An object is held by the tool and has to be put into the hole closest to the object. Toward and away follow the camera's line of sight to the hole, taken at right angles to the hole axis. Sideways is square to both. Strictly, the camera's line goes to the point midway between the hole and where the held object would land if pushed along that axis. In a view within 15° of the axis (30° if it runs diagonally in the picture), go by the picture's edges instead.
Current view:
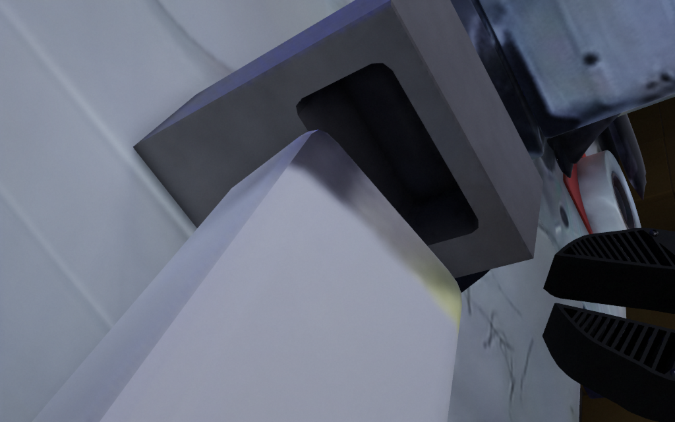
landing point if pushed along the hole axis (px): [386, 167]
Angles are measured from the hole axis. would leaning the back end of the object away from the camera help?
yes
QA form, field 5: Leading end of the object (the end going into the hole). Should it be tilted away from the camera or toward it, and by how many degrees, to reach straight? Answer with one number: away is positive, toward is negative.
-7°
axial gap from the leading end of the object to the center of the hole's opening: 33 mm
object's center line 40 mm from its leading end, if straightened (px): [293, 347]
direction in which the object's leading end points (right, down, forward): [0.25, -0.50, 0.83]
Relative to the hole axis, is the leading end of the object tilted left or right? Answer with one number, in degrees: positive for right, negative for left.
-3
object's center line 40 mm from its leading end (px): [308, 338]
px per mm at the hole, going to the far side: 2.8
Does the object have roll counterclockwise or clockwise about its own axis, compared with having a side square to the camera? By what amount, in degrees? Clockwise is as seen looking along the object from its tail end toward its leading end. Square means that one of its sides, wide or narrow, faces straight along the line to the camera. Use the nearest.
clockwise, 30 degrees
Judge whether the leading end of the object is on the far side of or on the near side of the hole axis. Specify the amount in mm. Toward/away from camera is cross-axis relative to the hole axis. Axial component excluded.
0 mm
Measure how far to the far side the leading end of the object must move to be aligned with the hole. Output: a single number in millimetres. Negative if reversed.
0
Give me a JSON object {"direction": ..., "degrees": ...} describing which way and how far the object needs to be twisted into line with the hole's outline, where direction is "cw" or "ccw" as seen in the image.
{"direction": "cw", "degrees": 10}
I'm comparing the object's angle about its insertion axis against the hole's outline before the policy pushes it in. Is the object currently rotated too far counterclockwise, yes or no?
Yes.
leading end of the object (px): [352, 233]
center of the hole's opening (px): [388, 167]
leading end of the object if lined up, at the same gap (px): [354, 233]
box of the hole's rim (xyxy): [290, 56, 483, 256]
